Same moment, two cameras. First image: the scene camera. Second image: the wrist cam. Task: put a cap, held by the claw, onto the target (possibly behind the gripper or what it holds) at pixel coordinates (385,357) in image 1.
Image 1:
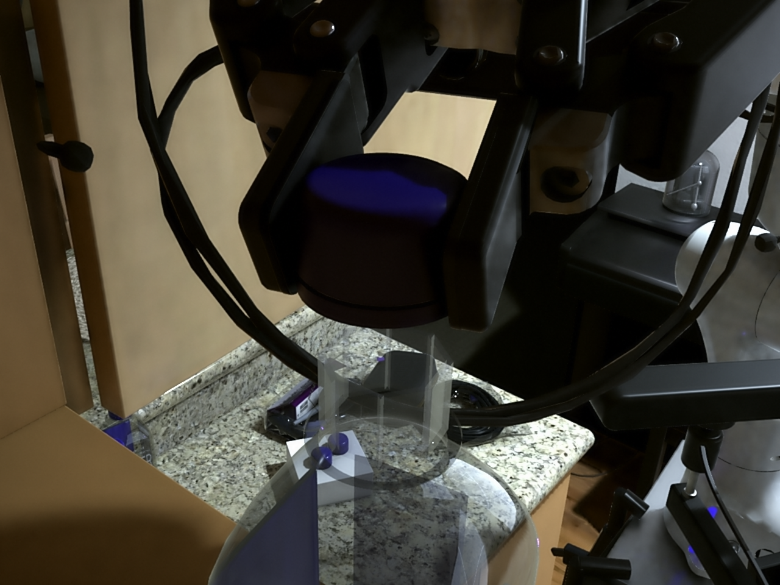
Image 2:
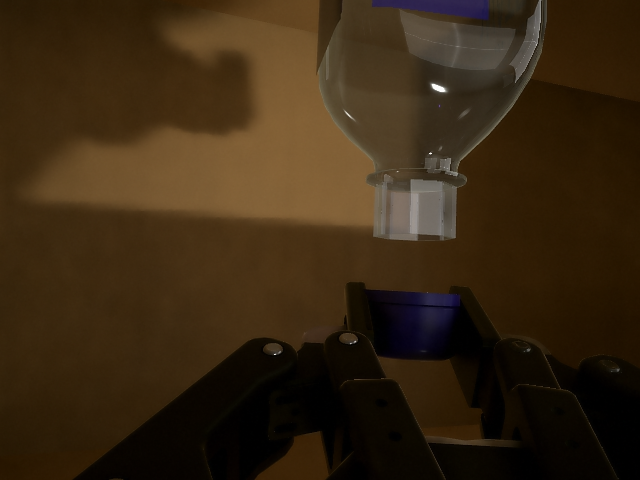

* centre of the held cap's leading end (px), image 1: [383, 283]
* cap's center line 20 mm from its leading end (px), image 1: [385, 177]
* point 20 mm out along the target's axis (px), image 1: [388, 264]
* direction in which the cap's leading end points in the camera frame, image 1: [-0.02, 0.87, 0.49]
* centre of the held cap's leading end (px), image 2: [410, 291]
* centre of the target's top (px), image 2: [413, 237]
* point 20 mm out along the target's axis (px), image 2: [411, 300]
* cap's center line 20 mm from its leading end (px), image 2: [407, 355]
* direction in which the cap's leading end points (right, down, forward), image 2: [0.06, -0.99, 0.09]
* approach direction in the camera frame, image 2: [0.04, -1.00, 0.08]
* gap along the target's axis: 17.3 mm
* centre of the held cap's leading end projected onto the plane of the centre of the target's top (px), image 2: [411, 238]
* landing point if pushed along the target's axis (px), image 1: [381, 363]

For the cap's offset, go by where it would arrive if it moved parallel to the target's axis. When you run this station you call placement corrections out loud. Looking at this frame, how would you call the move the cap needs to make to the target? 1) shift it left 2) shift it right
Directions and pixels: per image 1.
2

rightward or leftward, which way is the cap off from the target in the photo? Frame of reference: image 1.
leftward

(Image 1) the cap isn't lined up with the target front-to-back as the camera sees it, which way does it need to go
back, away from the camera

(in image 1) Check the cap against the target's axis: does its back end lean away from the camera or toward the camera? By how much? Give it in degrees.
away, 1 degree
